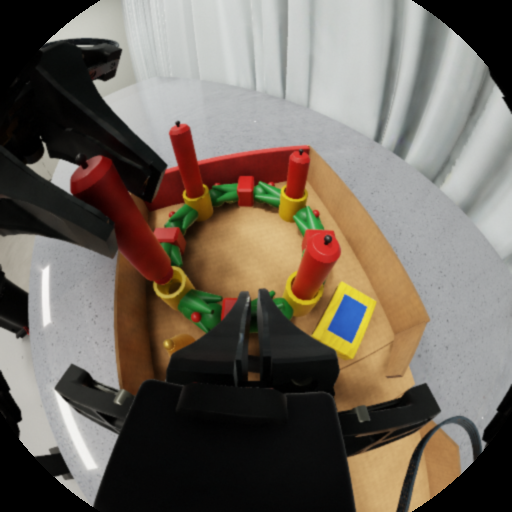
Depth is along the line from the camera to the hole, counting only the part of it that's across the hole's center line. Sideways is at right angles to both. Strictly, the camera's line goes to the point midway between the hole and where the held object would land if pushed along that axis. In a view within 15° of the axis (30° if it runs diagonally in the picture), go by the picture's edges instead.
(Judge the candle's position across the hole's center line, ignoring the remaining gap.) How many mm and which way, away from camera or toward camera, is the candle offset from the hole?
11.4 mm toward the camera.
